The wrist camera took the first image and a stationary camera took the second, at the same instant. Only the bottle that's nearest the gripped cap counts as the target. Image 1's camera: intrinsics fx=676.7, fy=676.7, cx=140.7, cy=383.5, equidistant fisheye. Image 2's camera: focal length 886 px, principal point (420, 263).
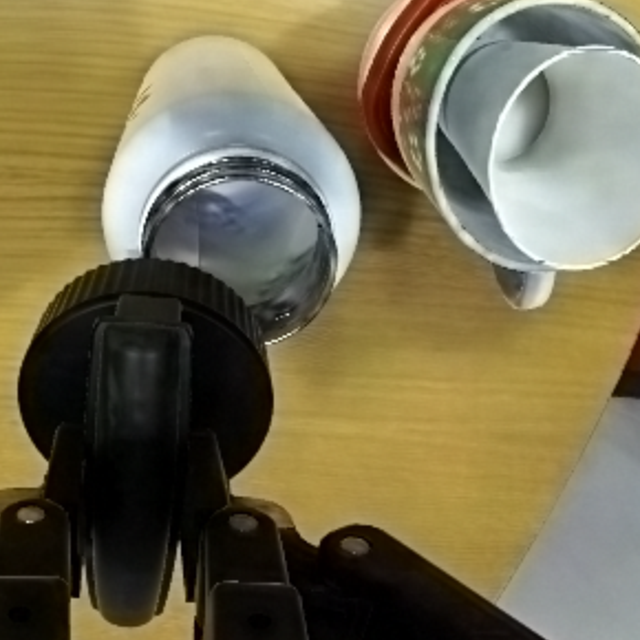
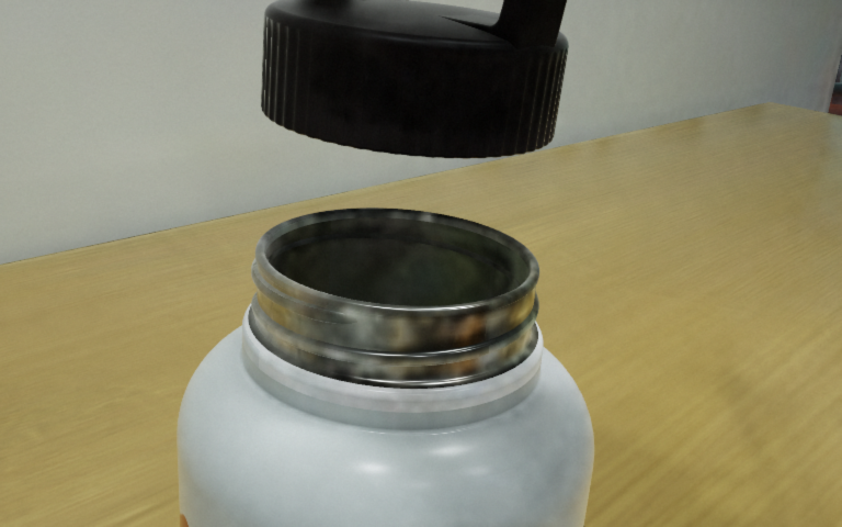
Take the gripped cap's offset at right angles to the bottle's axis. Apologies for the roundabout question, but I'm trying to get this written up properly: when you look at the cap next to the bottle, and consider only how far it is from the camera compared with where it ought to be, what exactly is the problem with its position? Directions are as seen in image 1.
It's too far from the camera
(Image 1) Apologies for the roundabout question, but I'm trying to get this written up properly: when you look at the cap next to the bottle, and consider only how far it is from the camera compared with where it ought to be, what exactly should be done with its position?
Move it closer to the camera
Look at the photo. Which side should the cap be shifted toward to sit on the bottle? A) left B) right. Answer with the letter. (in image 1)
B
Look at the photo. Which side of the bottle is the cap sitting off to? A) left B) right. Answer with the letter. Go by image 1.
A
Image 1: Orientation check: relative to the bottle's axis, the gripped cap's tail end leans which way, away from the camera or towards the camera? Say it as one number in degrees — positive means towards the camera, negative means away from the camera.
1
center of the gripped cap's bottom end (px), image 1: (149, 364)
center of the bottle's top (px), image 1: (241, 268)
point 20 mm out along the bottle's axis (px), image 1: (245, 300)
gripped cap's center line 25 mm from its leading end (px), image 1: (143, 416)
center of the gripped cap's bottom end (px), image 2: (408, 119)
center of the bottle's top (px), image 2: (399, 250)
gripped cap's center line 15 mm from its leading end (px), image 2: (414, 54)
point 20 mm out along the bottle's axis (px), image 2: (406, 156)
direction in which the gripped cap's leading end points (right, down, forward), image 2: [-0.10, 0.93, 0.37]
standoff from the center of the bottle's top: 20.1 mm
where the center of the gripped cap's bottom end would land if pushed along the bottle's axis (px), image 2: (401, 201)
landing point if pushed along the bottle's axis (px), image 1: (153, 329)
